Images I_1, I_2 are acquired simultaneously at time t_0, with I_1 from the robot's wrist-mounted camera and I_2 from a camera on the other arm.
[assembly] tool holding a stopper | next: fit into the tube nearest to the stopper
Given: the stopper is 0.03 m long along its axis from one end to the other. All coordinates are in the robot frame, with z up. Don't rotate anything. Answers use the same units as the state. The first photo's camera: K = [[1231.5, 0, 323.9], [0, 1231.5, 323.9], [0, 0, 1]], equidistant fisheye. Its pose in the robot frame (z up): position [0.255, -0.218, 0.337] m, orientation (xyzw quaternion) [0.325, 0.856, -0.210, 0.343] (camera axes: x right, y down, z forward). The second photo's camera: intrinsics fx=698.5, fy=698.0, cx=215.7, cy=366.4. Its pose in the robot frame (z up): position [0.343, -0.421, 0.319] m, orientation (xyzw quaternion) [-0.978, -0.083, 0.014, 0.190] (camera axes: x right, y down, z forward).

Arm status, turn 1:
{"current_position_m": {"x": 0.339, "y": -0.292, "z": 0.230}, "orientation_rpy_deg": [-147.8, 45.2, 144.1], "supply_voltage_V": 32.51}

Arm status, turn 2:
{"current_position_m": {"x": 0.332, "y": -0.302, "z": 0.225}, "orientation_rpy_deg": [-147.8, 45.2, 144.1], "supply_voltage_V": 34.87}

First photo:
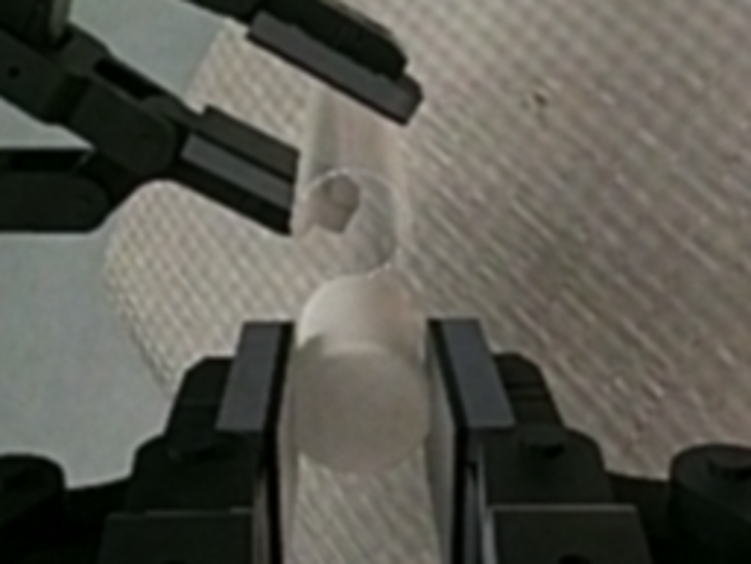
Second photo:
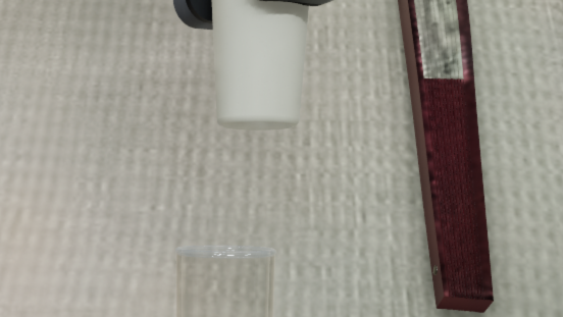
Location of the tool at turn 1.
{"x": 0.339, "y": -0.292, "z": 0.230}

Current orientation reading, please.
[-147.8, 45.2, 144.1]
